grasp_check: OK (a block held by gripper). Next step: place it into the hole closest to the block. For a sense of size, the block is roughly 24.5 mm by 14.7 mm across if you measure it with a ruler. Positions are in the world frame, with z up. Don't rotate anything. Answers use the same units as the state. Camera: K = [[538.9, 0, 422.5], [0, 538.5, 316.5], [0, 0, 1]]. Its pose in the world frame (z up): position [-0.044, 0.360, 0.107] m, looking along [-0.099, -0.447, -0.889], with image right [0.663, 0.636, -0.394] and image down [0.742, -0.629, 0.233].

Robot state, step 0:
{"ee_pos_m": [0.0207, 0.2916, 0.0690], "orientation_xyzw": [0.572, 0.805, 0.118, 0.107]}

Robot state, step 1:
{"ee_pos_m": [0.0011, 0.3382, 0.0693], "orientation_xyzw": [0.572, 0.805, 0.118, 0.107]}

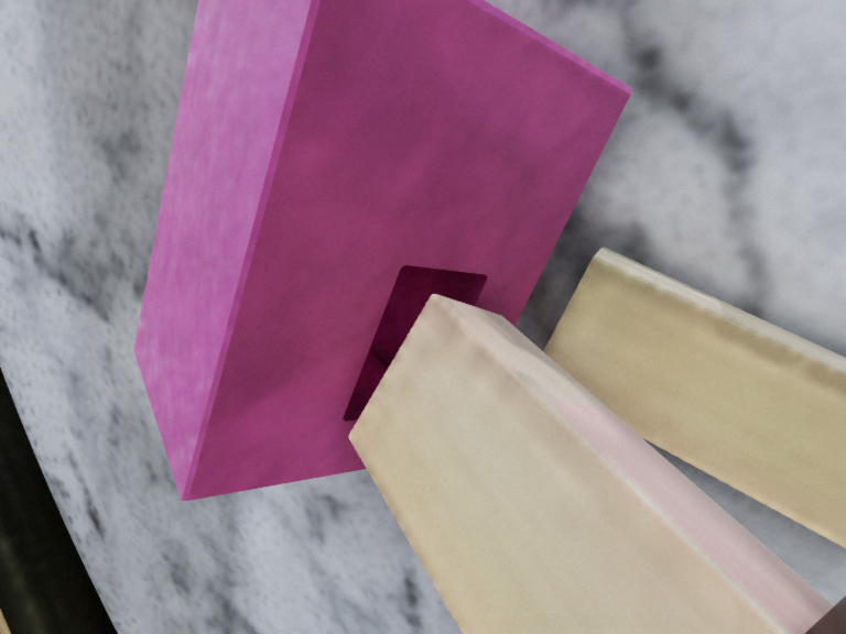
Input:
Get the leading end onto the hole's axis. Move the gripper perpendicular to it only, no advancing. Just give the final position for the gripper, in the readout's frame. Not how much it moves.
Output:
[0.0009, 0.3396, 0.0687]

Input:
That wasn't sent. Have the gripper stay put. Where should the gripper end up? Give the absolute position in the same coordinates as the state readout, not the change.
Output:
[0.0011, 0.3382, 0.0693]

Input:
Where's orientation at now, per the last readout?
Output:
[0.572, 0.805, 0.118, 0.107]
